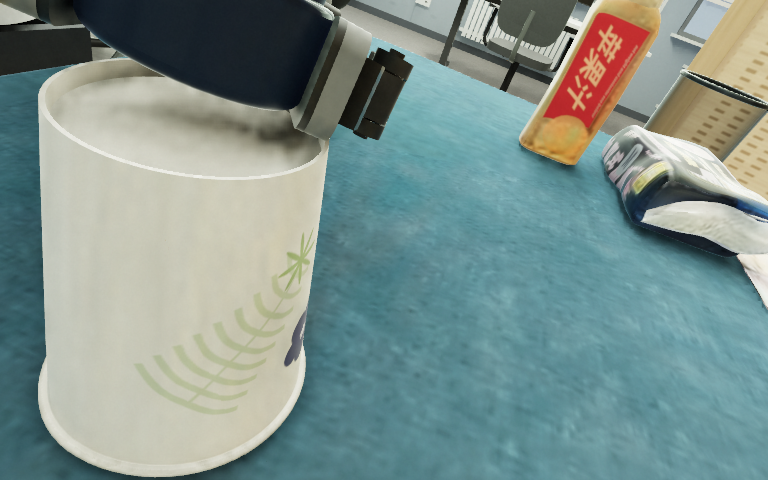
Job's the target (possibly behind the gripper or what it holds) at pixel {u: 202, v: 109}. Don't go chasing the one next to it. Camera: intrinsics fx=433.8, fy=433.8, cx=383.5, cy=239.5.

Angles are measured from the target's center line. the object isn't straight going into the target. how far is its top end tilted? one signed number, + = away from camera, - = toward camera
+6°

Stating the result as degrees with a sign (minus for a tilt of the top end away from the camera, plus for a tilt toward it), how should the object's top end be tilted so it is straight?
+6°

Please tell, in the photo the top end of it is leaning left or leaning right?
right

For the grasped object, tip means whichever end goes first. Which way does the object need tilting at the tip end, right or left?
Right

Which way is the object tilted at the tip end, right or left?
Left

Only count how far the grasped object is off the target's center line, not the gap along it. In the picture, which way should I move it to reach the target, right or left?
right

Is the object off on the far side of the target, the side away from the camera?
Yes

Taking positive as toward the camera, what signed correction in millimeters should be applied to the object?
+2.8 mm

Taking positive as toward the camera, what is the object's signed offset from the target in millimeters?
-2.8 mm
